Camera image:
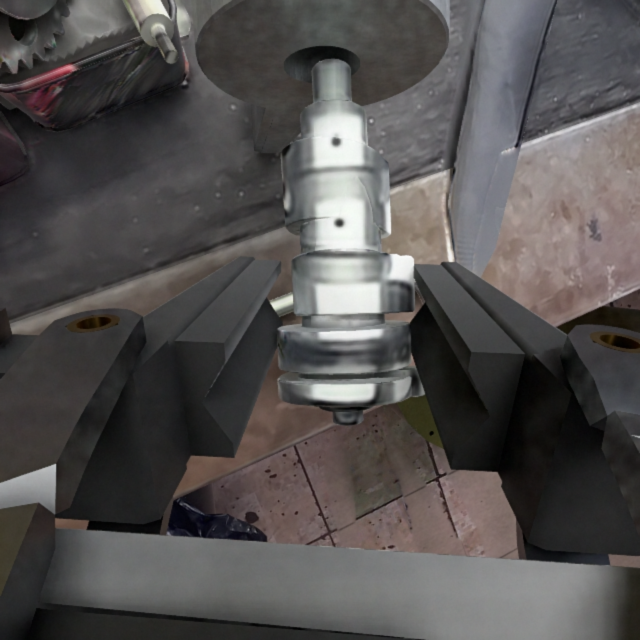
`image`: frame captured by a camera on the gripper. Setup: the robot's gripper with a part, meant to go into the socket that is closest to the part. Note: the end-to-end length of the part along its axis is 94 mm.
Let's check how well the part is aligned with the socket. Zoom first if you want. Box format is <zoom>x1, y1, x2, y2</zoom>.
<zoom>170, 0, 560, 390</zoom>
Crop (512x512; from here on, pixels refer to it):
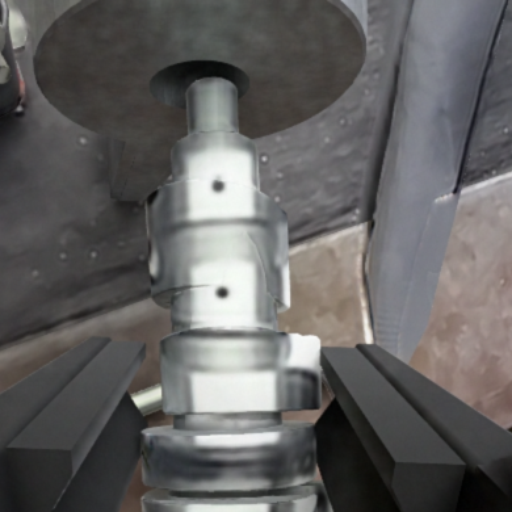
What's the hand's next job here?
Tilt the part's back end 4 deg farther from the camera, pivoting on its leading end. Shift the part 2 mm left. Then slide it straight in.
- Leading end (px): (211, 90)
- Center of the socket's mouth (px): (199, 87)
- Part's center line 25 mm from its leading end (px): (216, 221)
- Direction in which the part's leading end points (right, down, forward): [-0.04, -1.00, -0.07]
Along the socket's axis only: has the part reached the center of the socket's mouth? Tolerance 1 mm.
Yes
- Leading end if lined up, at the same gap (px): (199, 89)
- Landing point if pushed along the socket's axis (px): (211, 88)
